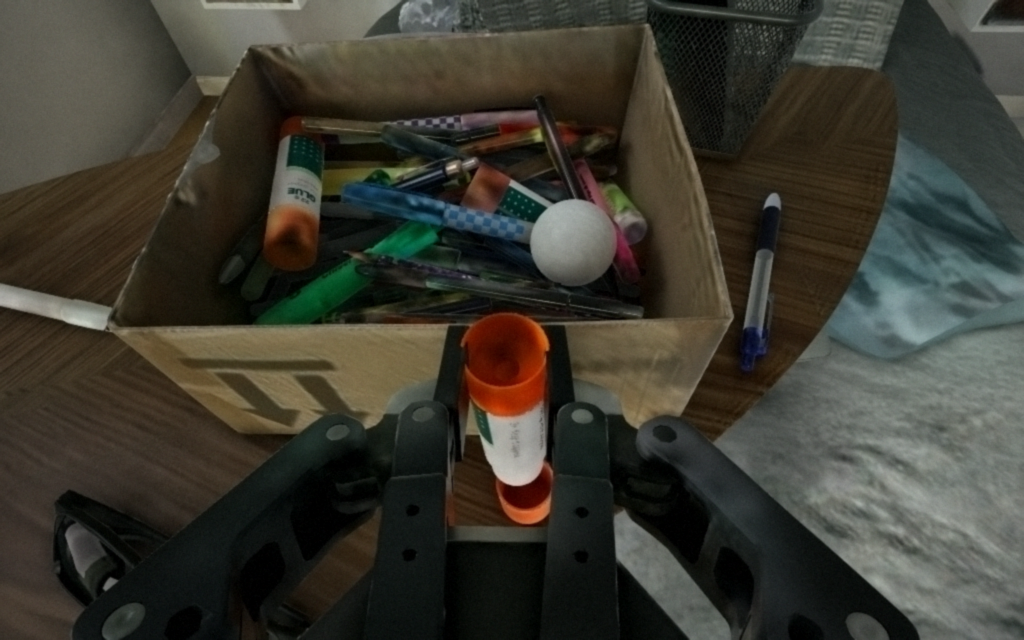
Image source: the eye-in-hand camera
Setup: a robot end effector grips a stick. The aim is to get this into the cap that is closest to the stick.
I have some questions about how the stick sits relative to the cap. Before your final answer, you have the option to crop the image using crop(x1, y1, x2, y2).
crop(420, 350, 630, 560)
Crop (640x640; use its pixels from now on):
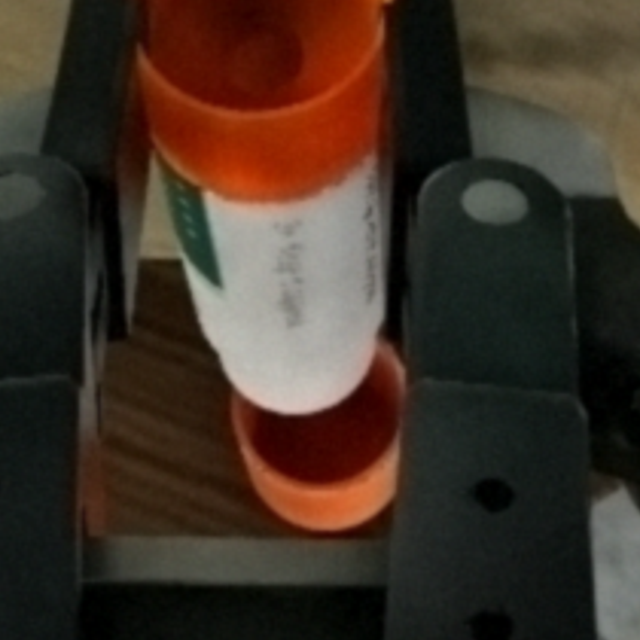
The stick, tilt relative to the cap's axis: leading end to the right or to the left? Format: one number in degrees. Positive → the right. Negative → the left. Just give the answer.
-0.7
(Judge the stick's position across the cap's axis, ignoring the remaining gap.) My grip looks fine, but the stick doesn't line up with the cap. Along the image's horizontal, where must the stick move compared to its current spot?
To the right of it.
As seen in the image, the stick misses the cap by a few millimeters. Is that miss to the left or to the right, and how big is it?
To the left, 2 mm
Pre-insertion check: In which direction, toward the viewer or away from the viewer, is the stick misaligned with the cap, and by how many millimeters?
Away from the viewer, 9 mm
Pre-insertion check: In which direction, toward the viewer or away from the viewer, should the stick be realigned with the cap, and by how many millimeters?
Toward the viewer, 9 mm
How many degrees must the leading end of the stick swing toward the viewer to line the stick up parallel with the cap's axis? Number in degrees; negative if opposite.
1.0
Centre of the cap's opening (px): (320, 399)
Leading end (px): (296, 333)
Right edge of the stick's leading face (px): (374, 321)
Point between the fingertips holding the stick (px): (264, 3)
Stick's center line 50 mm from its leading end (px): (280, 199)
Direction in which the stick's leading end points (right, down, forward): [0.05, 0.55, 0.83]
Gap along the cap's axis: 5 mm
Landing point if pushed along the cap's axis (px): (298, 345)
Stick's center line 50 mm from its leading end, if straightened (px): (274, 193)
